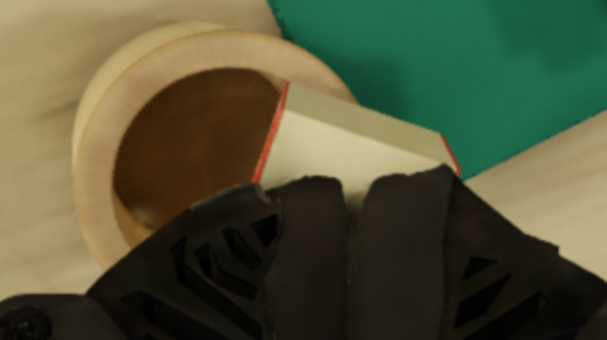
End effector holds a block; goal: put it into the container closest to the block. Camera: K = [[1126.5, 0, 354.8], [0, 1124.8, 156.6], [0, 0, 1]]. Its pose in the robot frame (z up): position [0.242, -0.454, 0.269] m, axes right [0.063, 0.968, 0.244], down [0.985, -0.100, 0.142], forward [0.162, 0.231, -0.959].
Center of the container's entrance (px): (231, 183)
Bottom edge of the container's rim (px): (233, 296)
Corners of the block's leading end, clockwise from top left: (286, 80), (443, 134), (389, 277), (236, 226)
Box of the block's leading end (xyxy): [236, 80, 443, 277]
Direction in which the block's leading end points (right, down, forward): [-0.02, -0.21, 0.98]

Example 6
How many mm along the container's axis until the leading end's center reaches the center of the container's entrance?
Hard to tell from nearly end-on: roughly 0 to 16 mm. A look from the side would settle it.
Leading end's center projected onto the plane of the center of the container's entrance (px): (323, 170)

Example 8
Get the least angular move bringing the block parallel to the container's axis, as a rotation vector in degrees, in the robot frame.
[-13, -3, 0]

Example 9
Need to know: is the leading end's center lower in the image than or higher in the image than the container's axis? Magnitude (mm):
Higher, 1.9 mm

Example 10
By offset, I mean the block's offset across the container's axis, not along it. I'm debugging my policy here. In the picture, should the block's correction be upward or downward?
Downward

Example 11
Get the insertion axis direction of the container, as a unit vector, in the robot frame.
[0.00, 0.00, -1.00]

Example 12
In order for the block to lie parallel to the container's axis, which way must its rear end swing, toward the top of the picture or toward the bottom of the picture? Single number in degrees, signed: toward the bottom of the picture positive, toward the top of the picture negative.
-4

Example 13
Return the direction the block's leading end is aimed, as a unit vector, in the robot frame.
[-0.05, 0.23, -0.97]

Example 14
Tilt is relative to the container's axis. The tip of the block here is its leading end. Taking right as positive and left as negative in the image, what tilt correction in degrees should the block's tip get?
-13°

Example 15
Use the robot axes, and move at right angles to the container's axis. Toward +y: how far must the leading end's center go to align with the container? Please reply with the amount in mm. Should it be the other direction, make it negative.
-18.1
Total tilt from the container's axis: 13°
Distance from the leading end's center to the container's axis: 18.1 mm
